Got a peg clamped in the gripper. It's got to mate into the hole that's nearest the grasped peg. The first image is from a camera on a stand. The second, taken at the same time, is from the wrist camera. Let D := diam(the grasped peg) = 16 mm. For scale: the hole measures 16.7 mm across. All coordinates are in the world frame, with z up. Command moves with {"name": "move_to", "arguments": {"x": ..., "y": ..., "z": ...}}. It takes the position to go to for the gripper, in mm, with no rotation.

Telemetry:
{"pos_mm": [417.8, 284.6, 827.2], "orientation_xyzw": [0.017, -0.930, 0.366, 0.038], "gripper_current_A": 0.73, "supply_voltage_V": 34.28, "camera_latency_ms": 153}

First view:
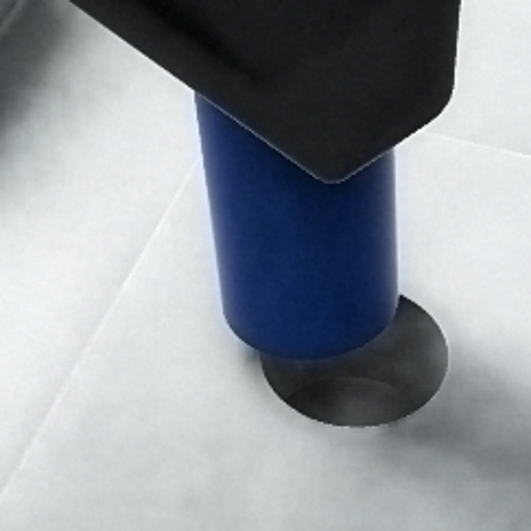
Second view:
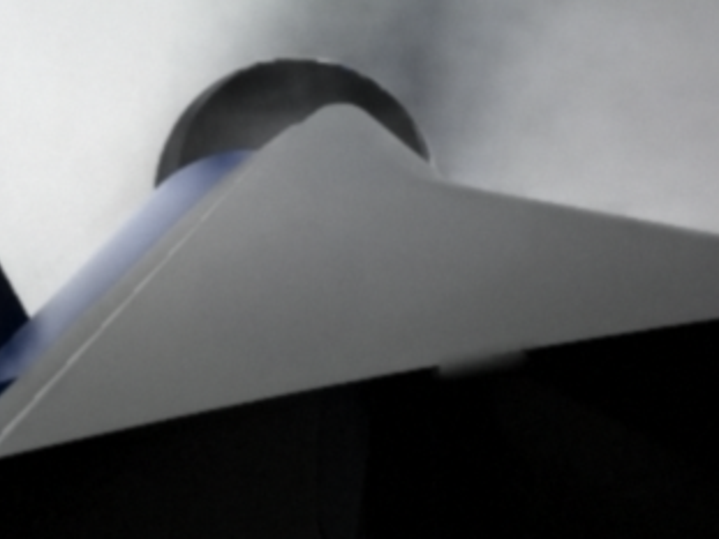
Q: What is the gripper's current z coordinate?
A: 827.2
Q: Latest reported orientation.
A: [0.017, -0.930, 0.366, 0.038]
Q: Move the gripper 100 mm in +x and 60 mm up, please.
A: {"name": "move_to", "arguments": {"x": 517.8, "y": 284.6, "z": 887.2}}
